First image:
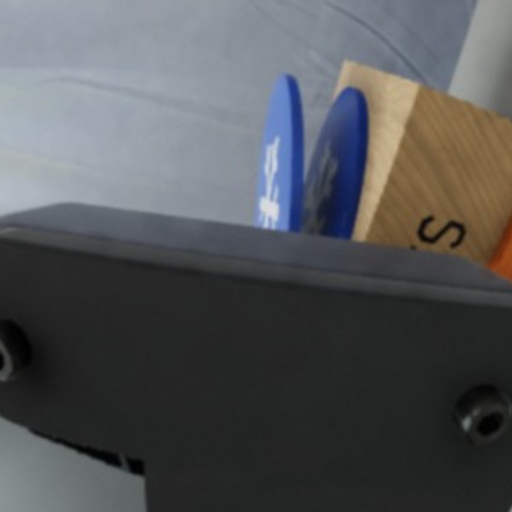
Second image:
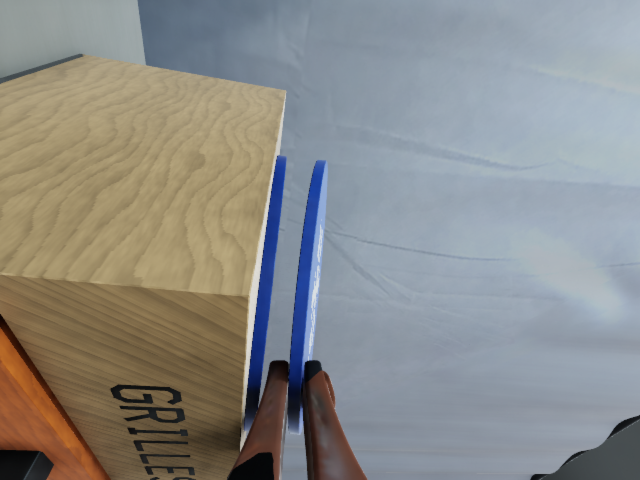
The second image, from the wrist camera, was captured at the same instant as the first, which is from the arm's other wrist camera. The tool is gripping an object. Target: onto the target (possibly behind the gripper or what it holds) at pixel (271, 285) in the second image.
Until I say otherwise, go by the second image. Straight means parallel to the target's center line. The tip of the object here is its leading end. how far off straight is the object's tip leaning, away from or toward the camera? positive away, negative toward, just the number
+10°
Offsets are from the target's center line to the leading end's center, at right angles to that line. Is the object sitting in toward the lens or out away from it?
in
